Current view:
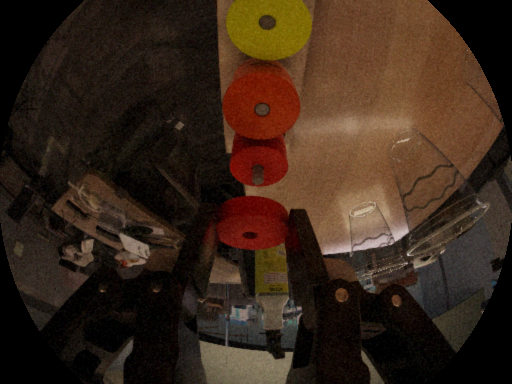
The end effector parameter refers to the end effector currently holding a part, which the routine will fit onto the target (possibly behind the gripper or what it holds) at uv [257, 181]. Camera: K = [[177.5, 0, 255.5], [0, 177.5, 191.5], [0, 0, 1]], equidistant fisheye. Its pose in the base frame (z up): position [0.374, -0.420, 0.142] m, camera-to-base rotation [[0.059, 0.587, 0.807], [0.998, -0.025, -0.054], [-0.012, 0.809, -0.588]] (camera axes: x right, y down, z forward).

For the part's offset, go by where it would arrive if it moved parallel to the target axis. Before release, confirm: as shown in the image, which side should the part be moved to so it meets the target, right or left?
Right

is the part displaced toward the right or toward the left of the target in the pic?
toward the left

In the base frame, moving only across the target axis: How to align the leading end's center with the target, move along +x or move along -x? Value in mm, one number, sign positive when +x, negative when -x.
0.2

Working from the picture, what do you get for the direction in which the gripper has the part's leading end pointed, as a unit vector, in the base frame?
[0.08, 0.00, -1.00]

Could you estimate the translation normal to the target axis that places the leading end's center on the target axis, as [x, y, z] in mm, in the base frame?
[0.2, 2.7, 0.0]

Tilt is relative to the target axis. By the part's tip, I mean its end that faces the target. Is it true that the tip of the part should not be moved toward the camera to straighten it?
No

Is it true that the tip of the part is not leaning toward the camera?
Yes

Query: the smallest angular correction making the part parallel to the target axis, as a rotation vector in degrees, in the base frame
[0, 5, 0]
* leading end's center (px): (252, 217)
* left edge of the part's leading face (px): (216, 216)
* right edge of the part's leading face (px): (288, 218)
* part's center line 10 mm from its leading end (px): (251, 235)
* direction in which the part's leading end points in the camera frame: [0.02, -0.76, 0.65]
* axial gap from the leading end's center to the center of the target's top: 23.9 mm
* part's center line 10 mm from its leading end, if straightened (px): (251, 236)
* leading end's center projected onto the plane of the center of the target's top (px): (253, 181)
